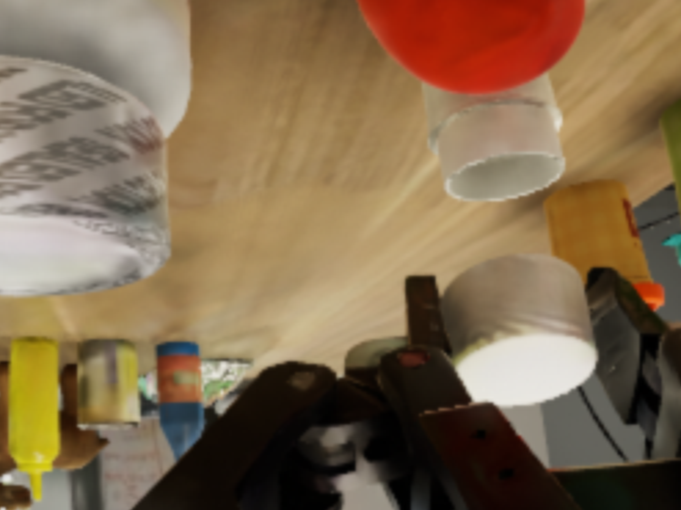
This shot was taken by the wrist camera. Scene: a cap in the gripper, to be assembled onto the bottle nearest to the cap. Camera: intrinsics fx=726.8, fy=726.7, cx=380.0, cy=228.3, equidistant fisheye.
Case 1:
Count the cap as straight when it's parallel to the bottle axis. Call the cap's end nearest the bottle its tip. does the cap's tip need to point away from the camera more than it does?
no
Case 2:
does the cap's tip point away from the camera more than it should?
yes
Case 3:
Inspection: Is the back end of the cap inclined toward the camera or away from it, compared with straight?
The back end is inclined 21° toward the camera.
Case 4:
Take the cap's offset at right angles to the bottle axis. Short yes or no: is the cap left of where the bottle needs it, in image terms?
Yes
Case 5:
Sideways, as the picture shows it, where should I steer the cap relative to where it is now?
Further right
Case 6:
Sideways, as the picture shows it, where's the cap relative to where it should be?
Too far left
